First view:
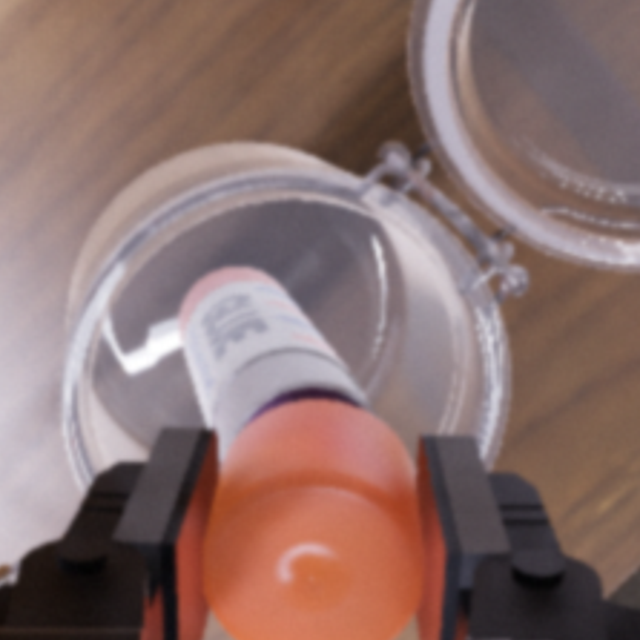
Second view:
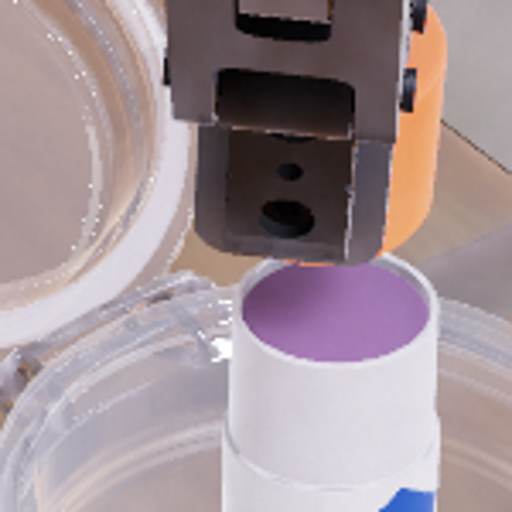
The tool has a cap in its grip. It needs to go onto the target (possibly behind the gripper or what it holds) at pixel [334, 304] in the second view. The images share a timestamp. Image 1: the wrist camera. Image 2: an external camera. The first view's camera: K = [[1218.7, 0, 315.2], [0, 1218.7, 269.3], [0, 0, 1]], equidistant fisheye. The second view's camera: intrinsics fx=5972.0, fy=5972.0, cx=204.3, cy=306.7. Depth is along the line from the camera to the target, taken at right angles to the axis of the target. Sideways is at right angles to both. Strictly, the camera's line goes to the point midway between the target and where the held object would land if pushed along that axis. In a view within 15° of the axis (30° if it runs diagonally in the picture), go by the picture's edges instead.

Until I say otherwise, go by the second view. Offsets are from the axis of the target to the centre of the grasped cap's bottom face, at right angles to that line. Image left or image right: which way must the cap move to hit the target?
Image right
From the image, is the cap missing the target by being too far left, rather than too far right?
Yes
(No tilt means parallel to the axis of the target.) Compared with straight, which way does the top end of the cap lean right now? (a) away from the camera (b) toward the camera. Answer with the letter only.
b
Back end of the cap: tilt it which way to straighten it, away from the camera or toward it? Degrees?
Away from the camera, 12°
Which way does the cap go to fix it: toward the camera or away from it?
Away from the camera, 2.2 mm.
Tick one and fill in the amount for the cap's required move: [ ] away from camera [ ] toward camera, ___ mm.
Away from camera, 2.2 mm
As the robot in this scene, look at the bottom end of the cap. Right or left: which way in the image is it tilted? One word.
left
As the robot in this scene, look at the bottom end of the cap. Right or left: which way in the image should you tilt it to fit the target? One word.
right
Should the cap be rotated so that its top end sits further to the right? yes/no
no
